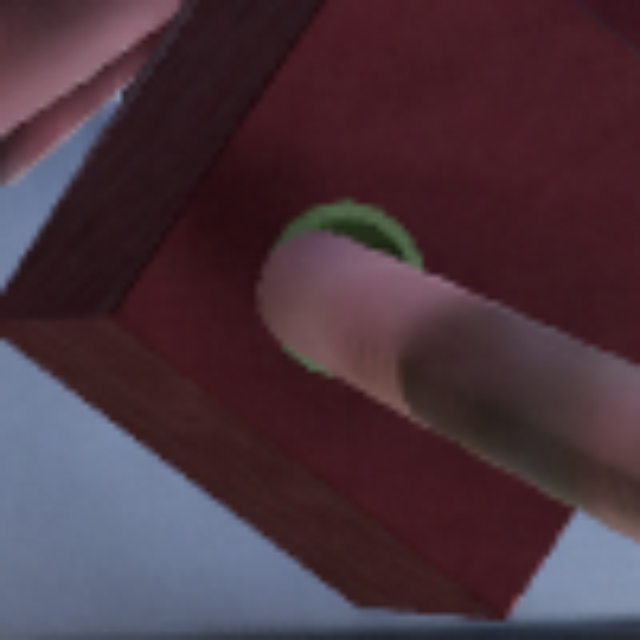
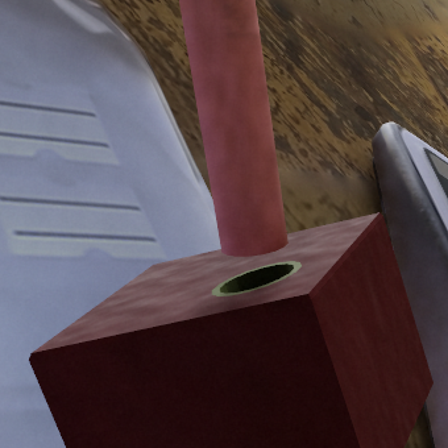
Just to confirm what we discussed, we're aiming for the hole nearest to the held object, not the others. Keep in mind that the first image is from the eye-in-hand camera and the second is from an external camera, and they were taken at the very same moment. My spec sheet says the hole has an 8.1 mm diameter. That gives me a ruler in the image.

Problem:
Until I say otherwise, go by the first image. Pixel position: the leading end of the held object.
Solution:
(311, 289)

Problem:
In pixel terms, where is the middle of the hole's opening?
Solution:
(345, 289)

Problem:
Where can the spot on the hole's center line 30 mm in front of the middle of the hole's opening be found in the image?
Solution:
(567, 275)

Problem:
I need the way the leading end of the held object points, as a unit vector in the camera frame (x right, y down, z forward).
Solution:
[-0.19, -0.20, 0.96]

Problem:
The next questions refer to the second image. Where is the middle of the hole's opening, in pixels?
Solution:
(256, 278)

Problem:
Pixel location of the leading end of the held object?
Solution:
(256, 255)

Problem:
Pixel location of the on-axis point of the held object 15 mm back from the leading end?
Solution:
(233, 108)

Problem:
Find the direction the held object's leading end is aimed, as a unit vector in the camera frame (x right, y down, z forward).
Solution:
[0.07, 0.93, 0.36]

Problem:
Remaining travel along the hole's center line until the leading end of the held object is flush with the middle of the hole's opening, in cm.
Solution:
0.30 cm

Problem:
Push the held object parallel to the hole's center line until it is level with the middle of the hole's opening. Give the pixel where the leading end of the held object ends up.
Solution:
(265, 282)

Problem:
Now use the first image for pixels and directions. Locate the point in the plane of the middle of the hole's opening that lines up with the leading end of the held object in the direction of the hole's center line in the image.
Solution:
(292, 291)

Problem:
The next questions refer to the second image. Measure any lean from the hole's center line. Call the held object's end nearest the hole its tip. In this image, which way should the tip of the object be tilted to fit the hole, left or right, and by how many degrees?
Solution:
Right, 10 degrees

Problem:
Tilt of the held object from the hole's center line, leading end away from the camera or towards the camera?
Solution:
Away

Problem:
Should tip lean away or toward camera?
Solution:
toward

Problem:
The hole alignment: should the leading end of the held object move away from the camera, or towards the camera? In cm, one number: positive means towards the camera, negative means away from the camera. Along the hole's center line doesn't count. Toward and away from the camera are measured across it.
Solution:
-0.31

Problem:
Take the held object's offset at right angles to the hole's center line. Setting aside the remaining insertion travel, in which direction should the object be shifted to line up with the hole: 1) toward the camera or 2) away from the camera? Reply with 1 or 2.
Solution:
2

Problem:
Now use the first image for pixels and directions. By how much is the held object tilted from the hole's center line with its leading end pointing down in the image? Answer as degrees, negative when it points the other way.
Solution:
-8
